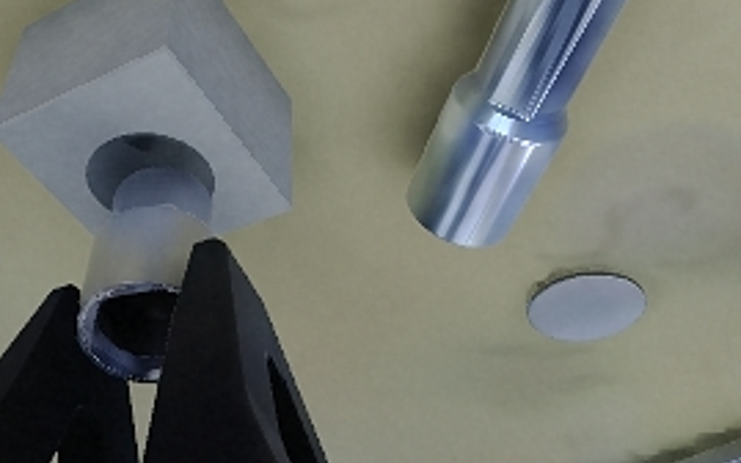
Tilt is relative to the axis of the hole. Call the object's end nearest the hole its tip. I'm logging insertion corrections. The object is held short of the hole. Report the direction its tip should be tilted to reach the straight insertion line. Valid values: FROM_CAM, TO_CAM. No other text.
TO_CAM
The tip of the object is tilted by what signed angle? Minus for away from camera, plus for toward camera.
-9°
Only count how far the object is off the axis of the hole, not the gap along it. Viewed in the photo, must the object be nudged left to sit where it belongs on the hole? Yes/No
Yes
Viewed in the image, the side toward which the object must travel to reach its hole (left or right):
Left
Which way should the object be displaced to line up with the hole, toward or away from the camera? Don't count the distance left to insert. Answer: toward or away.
toward
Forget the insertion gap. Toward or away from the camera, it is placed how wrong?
Too far away from the camera
